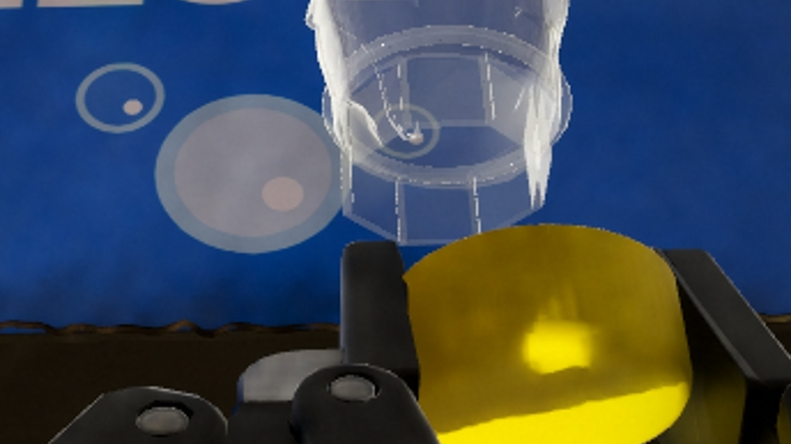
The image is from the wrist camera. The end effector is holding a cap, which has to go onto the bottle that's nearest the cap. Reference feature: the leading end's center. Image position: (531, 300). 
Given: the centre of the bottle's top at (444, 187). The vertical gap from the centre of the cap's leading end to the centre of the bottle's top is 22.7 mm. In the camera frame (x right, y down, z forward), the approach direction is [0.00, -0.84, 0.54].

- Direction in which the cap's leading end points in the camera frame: [0.00, -0.85, 0.53]
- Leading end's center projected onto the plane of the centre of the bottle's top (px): (513, 156)
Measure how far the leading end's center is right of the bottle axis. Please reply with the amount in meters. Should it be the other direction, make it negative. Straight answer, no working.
+0.0097
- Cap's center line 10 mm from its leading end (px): (539, 371)
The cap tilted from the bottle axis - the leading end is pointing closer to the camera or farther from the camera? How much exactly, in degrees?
0°
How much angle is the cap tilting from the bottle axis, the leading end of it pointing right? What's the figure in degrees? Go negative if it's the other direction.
0
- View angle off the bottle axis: 53°
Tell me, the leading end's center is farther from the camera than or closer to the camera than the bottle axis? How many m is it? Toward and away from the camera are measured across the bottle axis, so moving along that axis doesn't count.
0.0050 m closer
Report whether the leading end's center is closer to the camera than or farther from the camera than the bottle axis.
Closer
